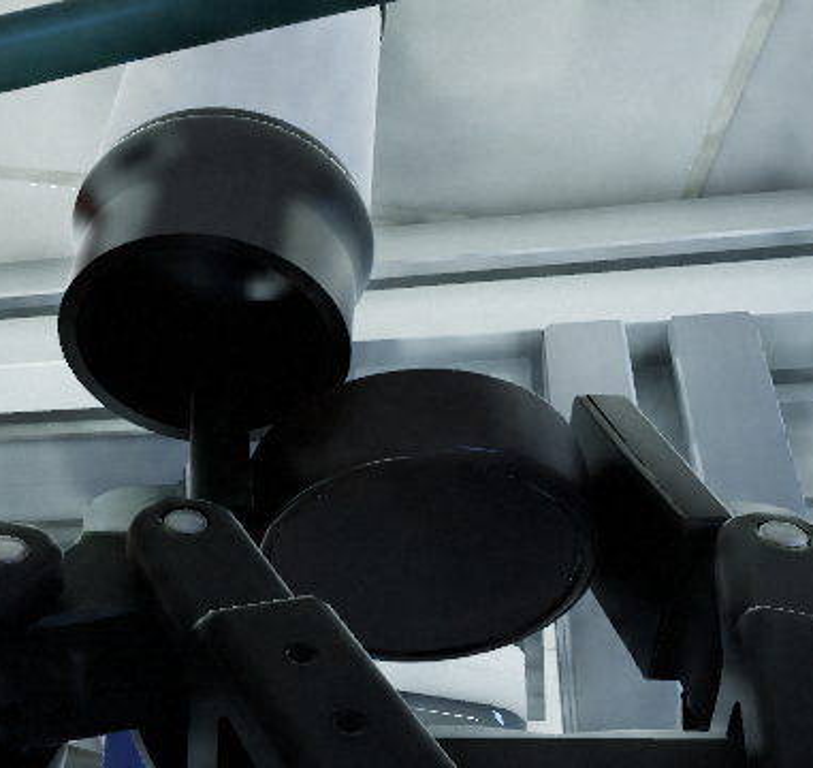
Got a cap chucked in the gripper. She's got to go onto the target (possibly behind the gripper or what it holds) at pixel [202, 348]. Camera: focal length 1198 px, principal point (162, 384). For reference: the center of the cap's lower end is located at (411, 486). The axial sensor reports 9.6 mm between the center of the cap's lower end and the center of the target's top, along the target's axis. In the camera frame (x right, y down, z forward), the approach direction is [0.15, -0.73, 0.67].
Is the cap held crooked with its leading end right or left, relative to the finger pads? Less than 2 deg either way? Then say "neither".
neither

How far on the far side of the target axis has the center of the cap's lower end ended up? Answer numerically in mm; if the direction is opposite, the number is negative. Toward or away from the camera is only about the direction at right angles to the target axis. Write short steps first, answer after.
Leading end at (411, 486), target at (202, 348)
Gap along the axis ≈ 9.6 mm
Pushed straight on, it lands at (411, 432)
Its miss has a component of 65.6 px to the far side
Scale that way ≈ 4.92 px/mm
Offset = 65.6 / 4.92 = 13.3 mm
Answer: +13.3

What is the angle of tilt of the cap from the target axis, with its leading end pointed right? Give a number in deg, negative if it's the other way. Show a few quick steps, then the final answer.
Leading end at (411, 486)
10 mm back along its center line: (418, 545)
If it were straight, that would be at (410, 546)
The difference has a component of 7.8 px right
At about 7.87 px/mm, that's 7.8 / 7.87 = 1.0 mm
Its tail end leans asin(1.0 / 10) = 6° that way, so its leading end points left
Answer: -6

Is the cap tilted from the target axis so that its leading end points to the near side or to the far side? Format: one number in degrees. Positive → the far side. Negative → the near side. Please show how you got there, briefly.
Leading end at (411, 486)
10 mm back along its center line: (418, 545)
If it were straight, that would be at (410, 546)
The difference has a component of 2.0 px to the near side
At about 4.6 px/mm, that's 2.0 / 4.6 = 0.4 mm
Its tail end leans asin(0.4 / 10) = 2° that way, so its leading end points to the far side
Answer: +2
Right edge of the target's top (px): (352, 361)
